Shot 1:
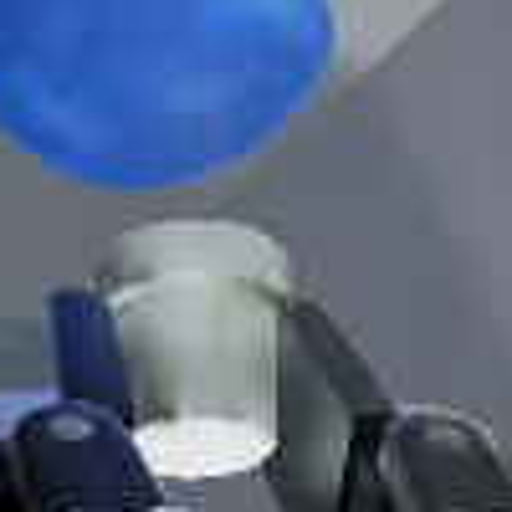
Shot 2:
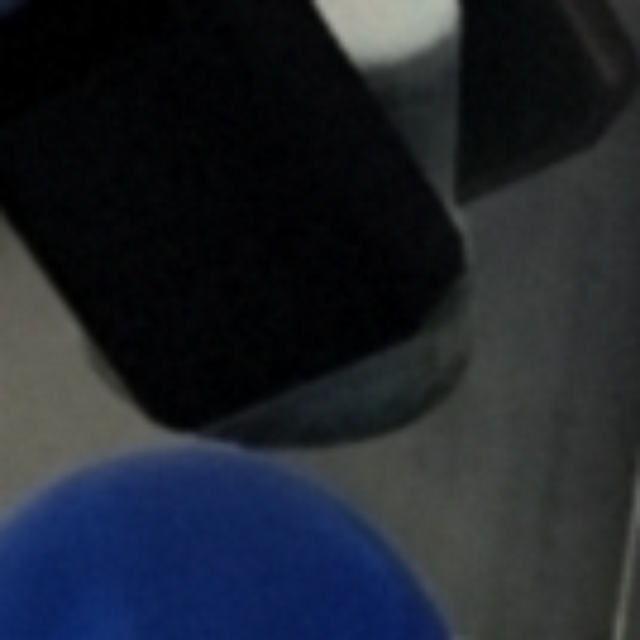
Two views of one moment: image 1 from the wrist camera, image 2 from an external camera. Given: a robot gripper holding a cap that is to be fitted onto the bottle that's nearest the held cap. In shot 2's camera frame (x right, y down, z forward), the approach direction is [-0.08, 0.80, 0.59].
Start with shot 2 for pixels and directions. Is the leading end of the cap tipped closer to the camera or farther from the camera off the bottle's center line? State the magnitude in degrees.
Farther, 1 degree
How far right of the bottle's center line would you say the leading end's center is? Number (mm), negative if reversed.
4
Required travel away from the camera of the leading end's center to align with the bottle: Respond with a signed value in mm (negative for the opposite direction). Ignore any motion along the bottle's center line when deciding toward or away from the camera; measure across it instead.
-1
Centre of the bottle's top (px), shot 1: x=168, y=158
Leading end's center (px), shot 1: x=189, y=269
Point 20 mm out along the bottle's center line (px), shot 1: x=178, y=291
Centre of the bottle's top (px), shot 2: x=205, y=522
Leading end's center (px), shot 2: x=276, y=335
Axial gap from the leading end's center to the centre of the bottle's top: 15 mm
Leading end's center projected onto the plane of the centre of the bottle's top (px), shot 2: x=266, y=518
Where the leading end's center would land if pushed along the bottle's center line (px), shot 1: x=182, y=173
